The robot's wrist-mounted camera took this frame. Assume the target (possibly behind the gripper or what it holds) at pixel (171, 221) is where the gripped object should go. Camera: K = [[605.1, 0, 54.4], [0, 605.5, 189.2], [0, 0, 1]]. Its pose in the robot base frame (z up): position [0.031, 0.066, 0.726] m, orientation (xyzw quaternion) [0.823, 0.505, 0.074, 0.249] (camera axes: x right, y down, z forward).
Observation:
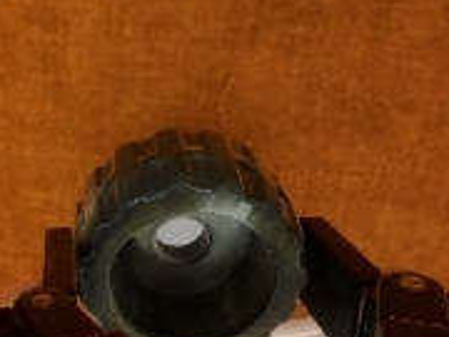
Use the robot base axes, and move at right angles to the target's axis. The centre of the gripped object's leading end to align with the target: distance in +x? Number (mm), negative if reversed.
-0.1

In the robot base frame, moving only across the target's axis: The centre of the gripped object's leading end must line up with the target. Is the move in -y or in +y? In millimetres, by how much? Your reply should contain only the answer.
-y, 2.0 mm

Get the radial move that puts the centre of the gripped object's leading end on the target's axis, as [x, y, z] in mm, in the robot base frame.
[-0.1, -2.0, 0.0]

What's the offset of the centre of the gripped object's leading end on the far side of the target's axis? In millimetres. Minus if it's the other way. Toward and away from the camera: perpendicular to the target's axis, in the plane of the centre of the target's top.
-0.6

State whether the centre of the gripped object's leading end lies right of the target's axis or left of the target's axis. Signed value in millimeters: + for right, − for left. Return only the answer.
+1.9

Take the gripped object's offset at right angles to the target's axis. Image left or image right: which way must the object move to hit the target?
Image left

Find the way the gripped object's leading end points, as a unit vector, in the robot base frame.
[-0.02, -0.06, -1.00]

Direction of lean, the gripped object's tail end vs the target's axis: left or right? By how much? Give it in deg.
Right, 3.6 deg

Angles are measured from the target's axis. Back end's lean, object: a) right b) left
a
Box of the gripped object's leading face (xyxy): [74, 127, 284, 304]
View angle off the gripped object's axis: 32.1 deg
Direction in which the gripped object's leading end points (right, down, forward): [0.07, -0.48, 0.88]
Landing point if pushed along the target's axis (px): (177, 218)
